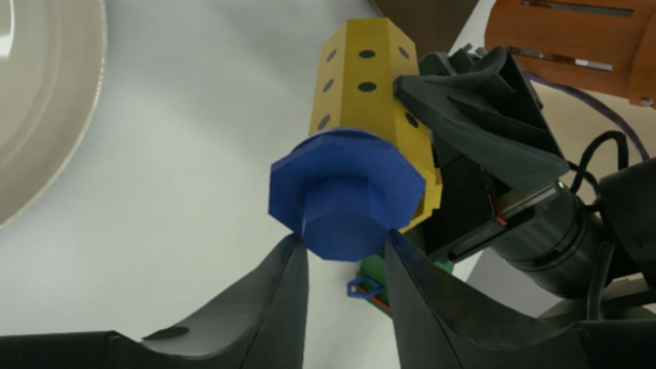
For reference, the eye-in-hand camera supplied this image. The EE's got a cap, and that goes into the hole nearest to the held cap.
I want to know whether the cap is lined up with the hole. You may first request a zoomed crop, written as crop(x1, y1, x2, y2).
crop(180, 0, 530, 350)
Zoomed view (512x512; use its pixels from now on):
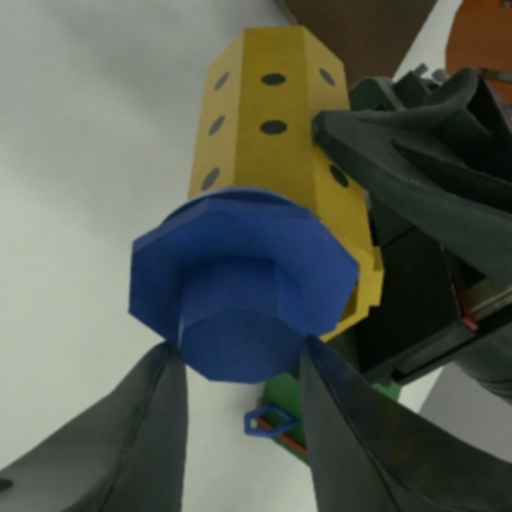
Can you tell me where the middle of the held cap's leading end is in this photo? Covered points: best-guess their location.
[238, 243]
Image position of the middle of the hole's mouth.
[274, 290]
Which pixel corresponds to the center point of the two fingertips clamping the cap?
[237, 323]
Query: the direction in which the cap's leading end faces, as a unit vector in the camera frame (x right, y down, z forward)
[0.00, -0.75, 0.67]
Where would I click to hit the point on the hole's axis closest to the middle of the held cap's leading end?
[274, 299]
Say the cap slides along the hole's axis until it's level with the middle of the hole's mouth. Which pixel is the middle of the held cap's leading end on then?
[239, 234]
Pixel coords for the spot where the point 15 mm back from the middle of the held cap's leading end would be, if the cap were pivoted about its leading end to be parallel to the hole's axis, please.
[235, 291]
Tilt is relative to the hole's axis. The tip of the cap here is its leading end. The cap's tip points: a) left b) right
a
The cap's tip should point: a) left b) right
b
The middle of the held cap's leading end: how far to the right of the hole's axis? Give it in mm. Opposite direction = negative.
-8.8
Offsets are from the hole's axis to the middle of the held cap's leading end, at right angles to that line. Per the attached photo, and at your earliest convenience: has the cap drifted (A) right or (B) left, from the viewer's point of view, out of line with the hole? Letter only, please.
B
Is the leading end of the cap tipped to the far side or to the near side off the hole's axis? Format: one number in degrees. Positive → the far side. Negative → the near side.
-5
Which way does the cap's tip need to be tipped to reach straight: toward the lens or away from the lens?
Away from the lens, by 5°.
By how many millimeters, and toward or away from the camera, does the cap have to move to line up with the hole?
17.5 mm away from the camera.
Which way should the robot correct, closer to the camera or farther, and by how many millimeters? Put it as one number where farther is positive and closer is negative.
+17.5 mm
